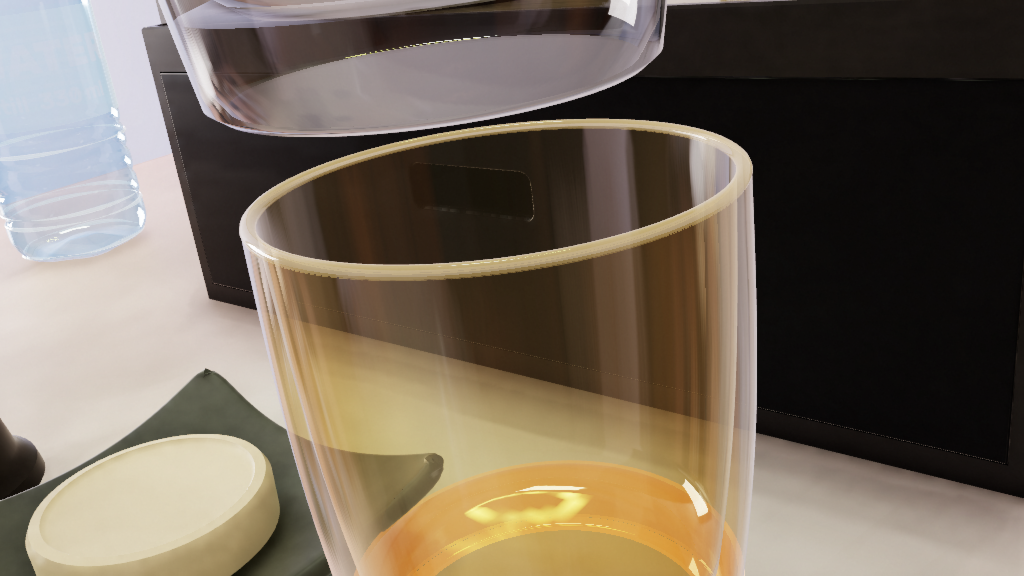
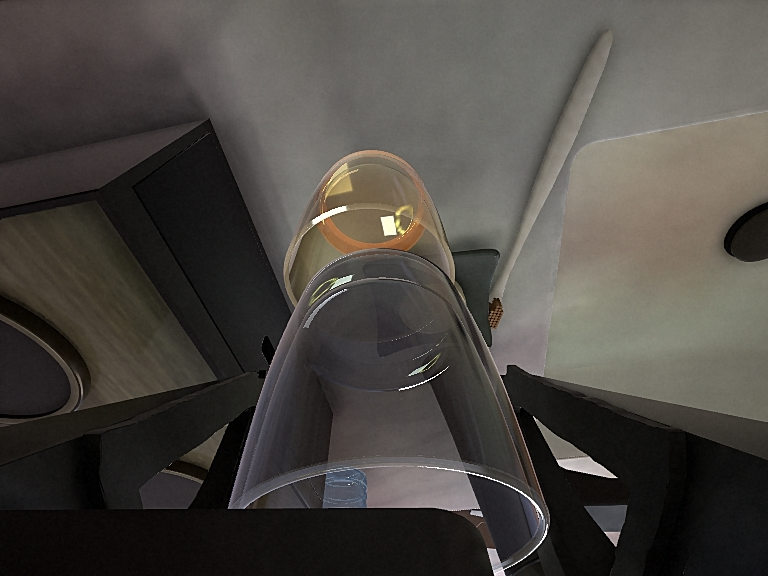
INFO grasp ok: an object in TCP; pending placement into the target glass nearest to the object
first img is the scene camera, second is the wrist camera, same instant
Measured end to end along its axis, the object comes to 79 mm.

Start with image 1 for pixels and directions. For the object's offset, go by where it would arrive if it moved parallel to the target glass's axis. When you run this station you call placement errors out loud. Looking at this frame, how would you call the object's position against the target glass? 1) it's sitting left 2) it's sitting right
1
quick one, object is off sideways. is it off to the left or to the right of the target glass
to the left
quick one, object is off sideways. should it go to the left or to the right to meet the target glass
to the right
